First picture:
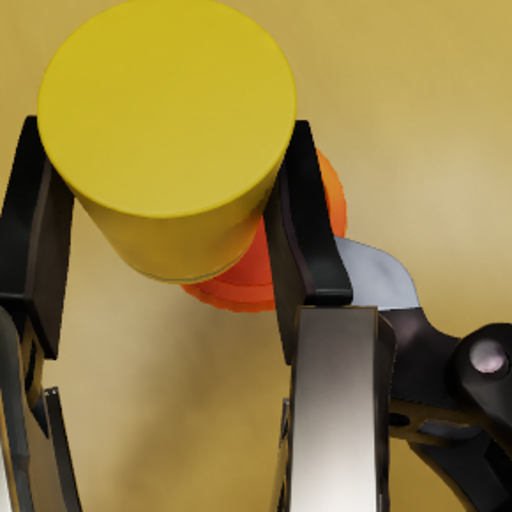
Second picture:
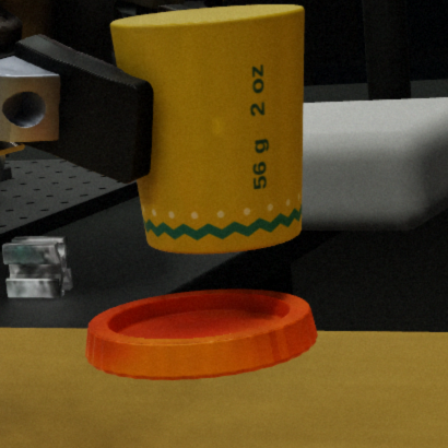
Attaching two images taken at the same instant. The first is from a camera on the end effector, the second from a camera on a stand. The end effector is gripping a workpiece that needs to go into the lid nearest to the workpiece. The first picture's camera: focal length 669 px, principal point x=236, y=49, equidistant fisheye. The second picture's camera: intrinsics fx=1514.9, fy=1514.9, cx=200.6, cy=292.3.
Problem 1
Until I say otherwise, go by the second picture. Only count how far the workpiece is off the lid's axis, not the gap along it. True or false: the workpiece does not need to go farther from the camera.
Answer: True

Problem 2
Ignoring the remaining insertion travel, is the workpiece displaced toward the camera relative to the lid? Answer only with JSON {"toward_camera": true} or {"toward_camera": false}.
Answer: {"toward_camera": false}

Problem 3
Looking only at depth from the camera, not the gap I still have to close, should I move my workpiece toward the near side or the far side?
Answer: Toward the near side.

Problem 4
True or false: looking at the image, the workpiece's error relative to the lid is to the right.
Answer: True

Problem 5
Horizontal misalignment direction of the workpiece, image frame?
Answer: right

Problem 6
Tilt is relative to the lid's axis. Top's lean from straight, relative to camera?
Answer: 2° toward the camera.
